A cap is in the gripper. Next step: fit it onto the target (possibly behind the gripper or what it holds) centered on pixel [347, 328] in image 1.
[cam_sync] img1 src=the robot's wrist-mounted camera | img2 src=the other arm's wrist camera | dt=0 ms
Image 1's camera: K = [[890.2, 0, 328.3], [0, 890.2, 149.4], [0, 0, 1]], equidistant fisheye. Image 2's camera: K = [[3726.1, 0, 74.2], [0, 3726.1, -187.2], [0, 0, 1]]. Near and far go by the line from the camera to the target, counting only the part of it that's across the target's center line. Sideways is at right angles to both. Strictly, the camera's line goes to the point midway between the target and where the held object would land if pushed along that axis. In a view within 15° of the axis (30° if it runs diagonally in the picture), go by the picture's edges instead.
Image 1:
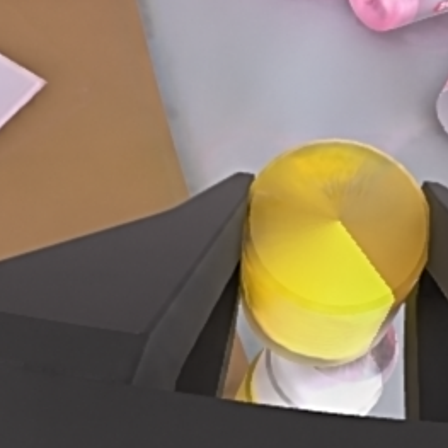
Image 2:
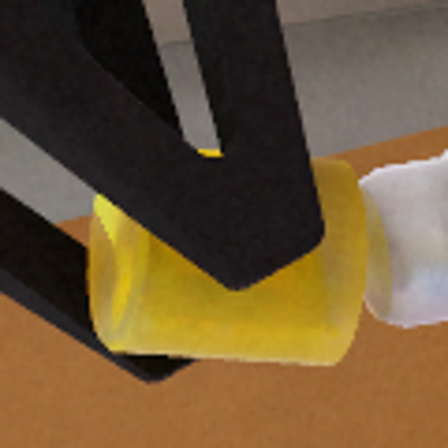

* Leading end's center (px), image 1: (319, 290)
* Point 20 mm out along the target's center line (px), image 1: (384, 270)
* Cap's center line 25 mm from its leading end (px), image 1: (335, 232)
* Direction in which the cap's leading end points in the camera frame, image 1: [-0.10, 0.47, 0.88]
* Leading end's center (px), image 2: (334, 262)
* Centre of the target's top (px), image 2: (358, 253)
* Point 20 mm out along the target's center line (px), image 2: (208, 279)
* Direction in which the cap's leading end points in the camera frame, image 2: [0.97, 0.10, 0.24]
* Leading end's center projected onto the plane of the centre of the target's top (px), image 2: (374, 255)
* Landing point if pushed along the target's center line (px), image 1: (311, 305)
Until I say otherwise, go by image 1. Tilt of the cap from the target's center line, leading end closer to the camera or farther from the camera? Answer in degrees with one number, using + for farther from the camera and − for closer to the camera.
13
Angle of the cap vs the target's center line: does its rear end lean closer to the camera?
Yes
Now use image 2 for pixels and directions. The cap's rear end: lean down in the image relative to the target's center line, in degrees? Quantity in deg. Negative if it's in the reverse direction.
-13
